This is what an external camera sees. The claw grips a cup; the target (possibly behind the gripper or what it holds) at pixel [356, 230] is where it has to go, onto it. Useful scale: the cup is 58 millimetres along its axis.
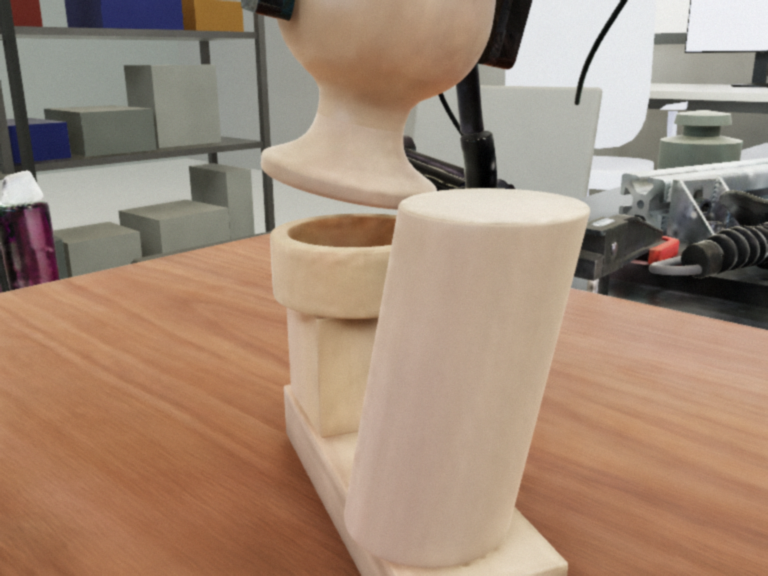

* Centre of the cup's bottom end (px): (347, 185)
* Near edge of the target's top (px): (357, 251)
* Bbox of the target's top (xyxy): [269, 212, 442, 251]
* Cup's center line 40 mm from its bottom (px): (384, 9)
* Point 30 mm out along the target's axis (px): (354, 98)
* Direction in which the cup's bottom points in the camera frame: [-0.22, 0.93, 0.30]
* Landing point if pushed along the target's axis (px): (348, 226)
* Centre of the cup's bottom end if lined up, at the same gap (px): (356, 188)
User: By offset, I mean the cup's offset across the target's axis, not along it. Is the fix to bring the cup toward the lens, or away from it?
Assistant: Toward the lens, 4 mm.
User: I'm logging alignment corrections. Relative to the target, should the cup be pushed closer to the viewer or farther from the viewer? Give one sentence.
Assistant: It should be pushed closer to the viewer.
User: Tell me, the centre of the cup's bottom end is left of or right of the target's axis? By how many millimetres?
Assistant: Left, 2 mm
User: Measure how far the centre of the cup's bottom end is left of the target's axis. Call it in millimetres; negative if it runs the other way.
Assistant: 2
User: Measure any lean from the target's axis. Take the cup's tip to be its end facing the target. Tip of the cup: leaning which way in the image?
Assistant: Left
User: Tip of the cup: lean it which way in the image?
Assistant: Right
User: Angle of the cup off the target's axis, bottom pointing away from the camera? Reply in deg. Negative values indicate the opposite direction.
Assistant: 1
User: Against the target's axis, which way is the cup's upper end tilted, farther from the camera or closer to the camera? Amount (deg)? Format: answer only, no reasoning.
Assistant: Closer, 1°
